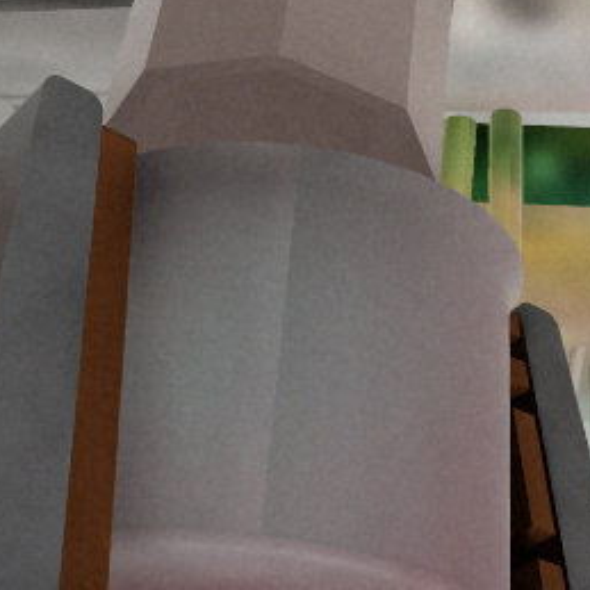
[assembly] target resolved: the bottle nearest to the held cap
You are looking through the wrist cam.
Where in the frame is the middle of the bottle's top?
[266, 166]

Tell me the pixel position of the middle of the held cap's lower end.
[283, 268]

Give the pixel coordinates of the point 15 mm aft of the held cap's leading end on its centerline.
[259, 495]

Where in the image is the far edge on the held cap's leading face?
[265, 360]

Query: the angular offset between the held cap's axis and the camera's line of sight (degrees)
64°

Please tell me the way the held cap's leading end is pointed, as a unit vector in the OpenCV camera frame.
[0.10, -0.80, 0.59]

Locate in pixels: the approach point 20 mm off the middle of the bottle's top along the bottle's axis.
[220, 432]

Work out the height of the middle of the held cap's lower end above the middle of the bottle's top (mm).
8 mm

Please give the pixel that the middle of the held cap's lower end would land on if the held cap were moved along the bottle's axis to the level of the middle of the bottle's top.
[298, 169]

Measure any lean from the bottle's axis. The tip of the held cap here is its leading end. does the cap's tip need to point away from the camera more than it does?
yes

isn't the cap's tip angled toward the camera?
yes

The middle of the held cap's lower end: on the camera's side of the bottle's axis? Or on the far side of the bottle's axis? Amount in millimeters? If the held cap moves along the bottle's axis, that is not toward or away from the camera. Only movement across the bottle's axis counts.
0 mm

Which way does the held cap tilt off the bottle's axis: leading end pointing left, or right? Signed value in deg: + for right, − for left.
-2

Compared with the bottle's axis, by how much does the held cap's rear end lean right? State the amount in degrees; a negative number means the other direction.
2
